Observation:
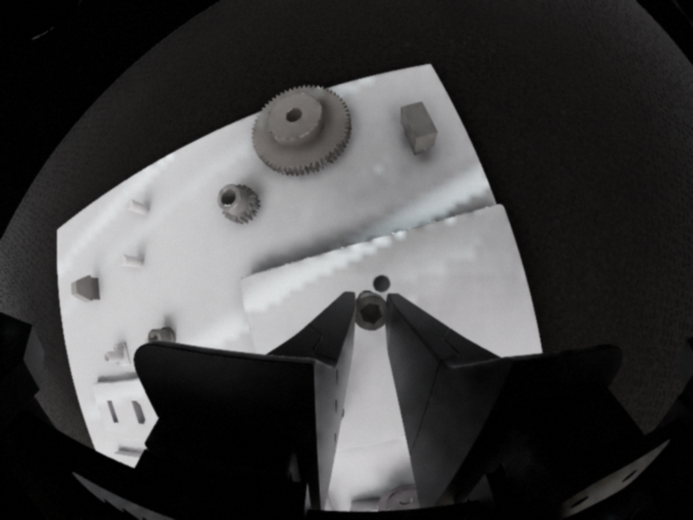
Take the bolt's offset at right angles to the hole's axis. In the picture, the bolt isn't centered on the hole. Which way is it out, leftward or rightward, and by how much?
Leftward, 6 mm
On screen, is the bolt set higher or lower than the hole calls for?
lower
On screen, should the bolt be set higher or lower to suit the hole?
higher
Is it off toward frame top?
No
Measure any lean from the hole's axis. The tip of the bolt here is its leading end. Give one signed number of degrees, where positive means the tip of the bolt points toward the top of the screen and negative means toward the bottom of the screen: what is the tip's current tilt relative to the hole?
9.0
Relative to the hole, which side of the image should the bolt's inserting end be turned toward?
Right
